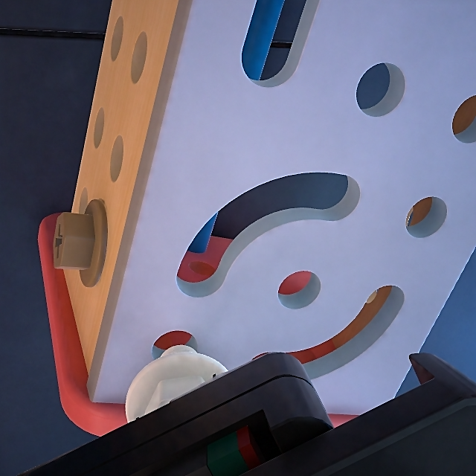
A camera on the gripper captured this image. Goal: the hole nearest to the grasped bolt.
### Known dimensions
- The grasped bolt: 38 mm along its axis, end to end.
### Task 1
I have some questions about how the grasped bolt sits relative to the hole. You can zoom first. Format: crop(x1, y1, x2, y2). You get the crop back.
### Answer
crop(110, 320, 250, 460)
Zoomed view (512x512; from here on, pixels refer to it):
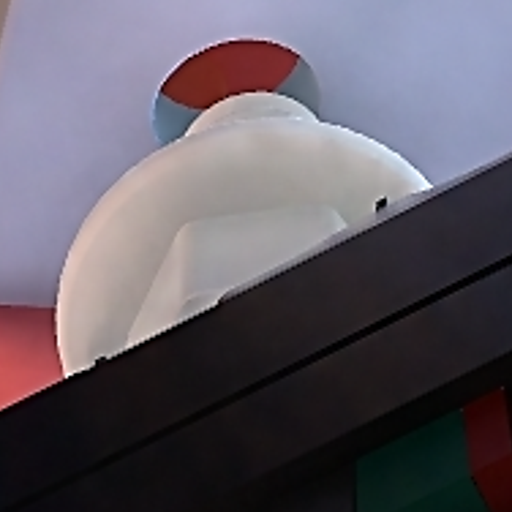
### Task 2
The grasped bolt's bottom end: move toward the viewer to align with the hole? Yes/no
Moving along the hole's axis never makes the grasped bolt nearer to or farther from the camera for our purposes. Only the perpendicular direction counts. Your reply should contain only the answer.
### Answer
yes
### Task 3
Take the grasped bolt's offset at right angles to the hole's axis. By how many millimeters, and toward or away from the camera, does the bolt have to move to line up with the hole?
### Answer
3.7 mm toward the camera.
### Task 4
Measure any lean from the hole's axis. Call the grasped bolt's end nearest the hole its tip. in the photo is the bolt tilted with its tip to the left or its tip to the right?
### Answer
right
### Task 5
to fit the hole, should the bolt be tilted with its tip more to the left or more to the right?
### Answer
left
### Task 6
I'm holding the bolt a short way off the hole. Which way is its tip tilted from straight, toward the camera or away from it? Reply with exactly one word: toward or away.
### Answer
away
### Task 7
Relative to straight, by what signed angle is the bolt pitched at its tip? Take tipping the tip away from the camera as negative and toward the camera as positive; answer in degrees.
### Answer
-14°
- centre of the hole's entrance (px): (237, 107)
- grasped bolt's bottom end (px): (255, 149)
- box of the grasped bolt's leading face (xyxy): [185, 86, 324, 211]
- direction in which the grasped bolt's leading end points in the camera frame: [-0.15, -0.25, 0.96]
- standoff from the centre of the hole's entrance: 2.0 mm
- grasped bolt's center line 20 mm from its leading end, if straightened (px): (292, 306)
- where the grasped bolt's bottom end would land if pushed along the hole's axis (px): (251, 135)
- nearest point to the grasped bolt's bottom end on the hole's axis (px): (240, 121)
